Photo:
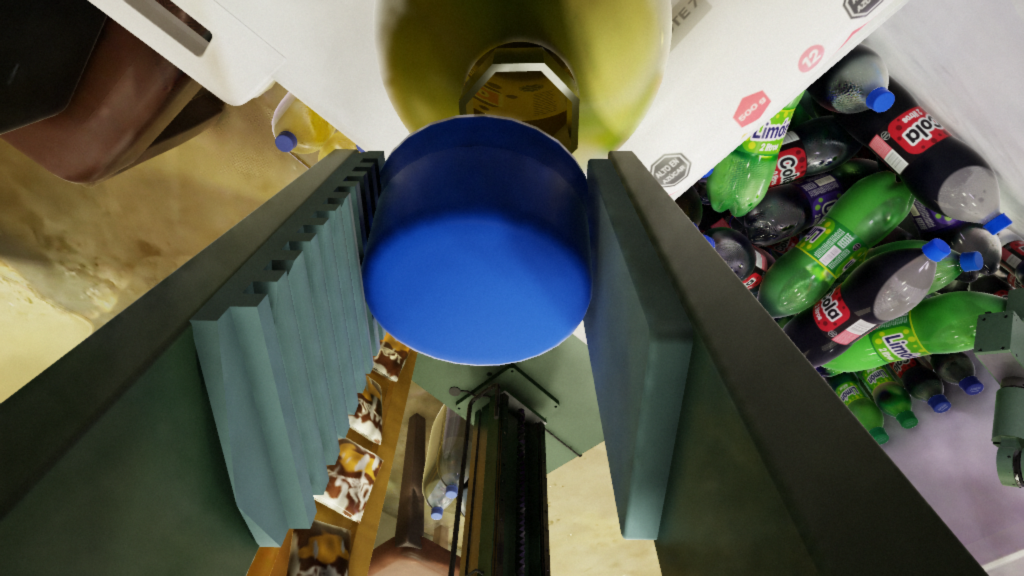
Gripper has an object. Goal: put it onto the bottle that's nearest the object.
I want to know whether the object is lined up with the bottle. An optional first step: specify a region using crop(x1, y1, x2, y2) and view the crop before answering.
crop(310, 0, 750, 440)
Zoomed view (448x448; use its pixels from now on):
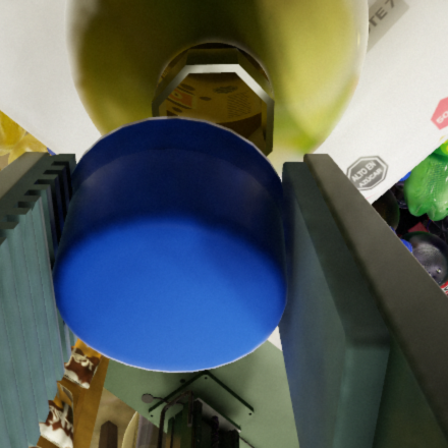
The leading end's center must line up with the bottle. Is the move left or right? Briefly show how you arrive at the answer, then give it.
Leading end at (177, 214), bottle at (212, 127)
Gap along the axis ≈ 35.7 mm
Pushed straight on, it lands at (188, 135)
Its miss has a component of 23.4 px left
Scale that way ≈ 5.11 px/mm
Offset = 23.4 / 5.11 = 4.6 mm
So: Right
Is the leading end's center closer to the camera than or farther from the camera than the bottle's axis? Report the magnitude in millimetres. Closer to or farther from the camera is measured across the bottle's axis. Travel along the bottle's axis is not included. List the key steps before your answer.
Leading end at (177, 214), bottle at (212, 127)
Gap along the axis ≈ 35.7 mm
Pushed straight on, it lands at (188, 135)
Its miss has a component of 9.3 px farther from the camera
Scale that way ≈ 5.04 px/mm
Offset = 9.3 / 5.04 = 1.8 mm
So: 1.8 mm farther
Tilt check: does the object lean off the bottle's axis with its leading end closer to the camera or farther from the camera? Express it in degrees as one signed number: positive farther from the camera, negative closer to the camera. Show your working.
If it were straight, the object would be seen about 26° from end-on
It's seen about 39° from end-on
Its back end leans 39 - 26 = 13° farther from the camera, so its leading end points closer to the camera
So: -13
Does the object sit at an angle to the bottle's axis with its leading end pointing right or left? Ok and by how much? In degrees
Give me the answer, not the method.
1 deg left
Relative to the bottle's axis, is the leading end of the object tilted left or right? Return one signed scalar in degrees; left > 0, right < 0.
+1
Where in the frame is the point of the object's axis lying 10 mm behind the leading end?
(173, 261)
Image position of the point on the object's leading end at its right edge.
(284, 222)
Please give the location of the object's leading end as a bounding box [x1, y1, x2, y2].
[67, 116, 285, 288]
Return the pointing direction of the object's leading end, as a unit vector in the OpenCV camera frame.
[0.02, -0.73, 0.69]
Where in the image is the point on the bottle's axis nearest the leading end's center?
(209, 205)
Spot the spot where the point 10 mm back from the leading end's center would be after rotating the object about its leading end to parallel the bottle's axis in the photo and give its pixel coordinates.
(172, 247)
